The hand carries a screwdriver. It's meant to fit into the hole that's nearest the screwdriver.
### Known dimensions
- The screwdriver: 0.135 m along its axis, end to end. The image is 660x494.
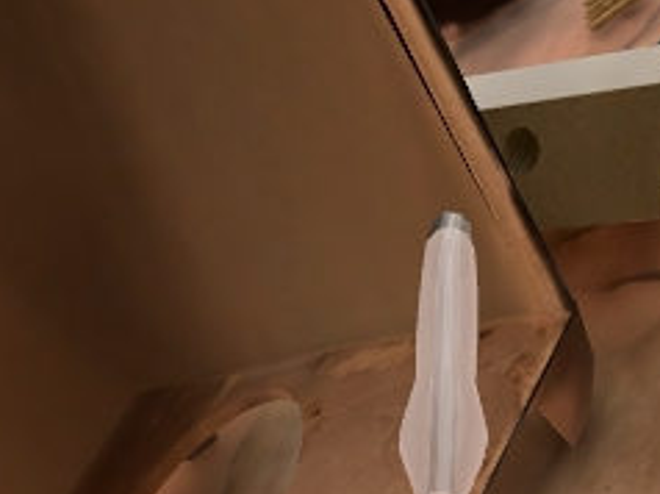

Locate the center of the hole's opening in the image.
(520, 151)

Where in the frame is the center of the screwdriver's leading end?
(450, 234)

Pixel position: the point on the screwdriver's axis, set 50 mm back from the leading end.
(445, 390)

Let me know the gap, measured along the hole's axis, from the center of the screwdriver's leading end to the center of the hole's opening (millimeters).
87 mm

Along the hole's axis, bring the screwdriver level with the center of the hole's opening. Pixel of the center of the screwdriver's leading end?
(537, 112)

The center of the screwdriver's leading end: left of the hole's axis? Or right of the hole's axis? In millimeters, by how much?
right, 4 mm

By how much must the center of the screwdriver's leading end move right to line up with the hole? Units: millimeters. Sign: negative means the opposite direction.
-4

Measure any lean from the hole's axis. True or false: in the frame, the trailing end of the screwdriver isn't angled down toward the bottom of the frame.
False

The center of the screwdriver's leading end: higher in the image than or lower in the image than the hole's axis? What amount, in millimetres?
higher, 9 mm

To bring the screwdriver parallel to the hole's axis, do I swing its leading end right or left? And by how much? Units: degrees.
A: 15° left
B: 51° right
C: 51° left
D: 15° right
D

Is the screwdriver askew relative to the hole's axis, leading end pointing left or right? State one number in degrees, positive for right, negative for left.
-15

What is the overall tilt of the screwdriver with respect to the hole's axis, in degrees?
16°
